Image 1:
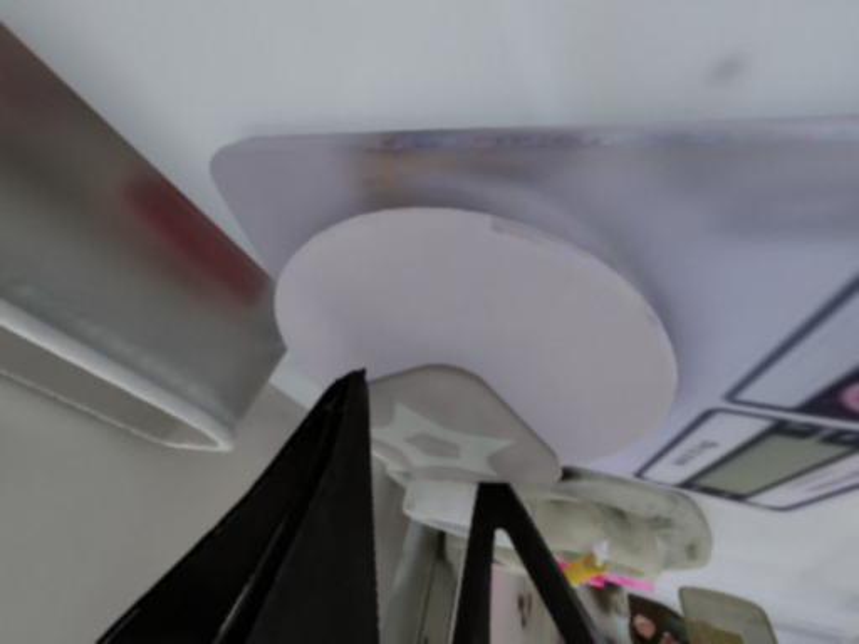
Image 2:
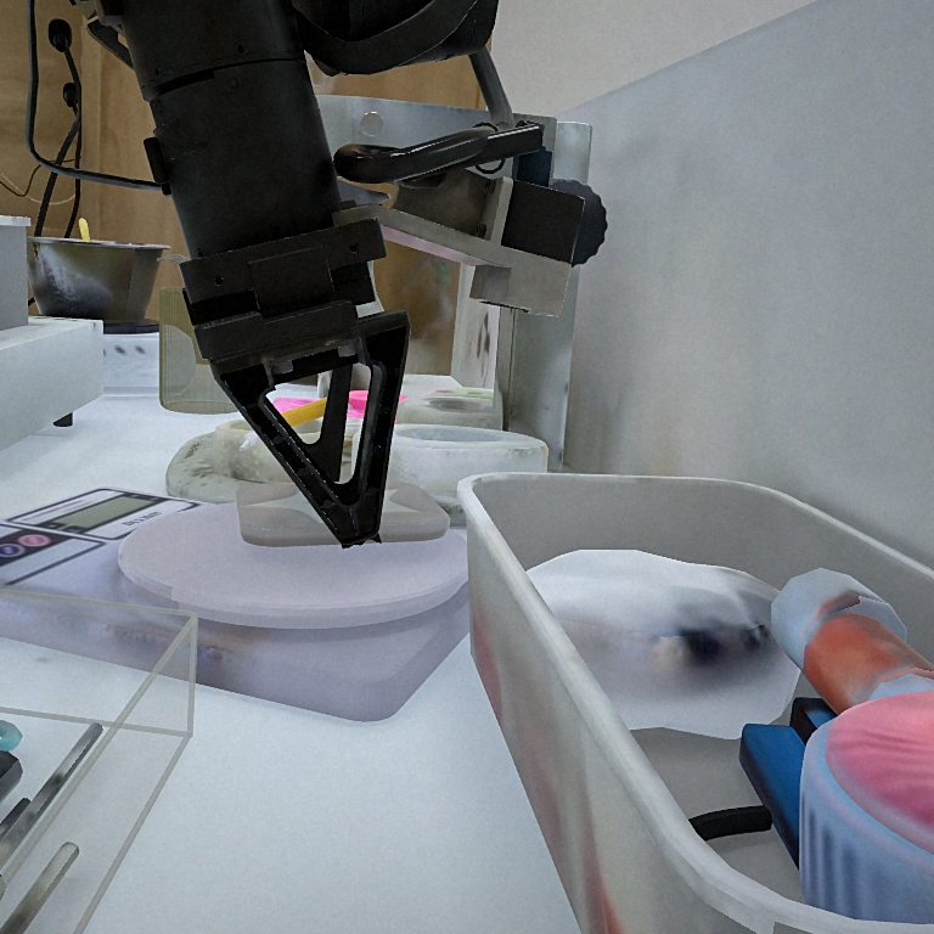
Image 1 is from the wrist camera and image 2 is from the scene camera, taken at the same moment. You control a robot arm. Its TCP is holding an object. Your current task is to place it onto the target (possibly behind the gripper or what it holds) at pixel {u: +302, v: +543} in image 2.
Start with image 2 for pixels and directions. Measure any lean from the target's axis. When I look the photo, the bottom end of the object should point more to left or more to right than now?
left
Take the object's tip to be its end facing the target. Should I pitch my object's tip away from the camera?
Yes.
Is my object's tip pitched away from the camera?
No.
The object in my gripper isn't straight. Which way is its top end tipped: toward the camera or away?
Away from the camera.
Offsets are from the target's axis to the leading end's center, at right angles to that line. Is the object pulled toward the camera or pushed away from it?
pushed
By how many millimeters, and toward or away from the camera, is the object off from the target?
19.1 mm away from the camera.
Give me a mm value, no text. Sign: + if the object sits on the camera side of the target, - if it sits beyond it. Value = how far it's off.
-19.1
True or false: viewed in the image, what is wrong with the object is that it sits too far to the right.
True
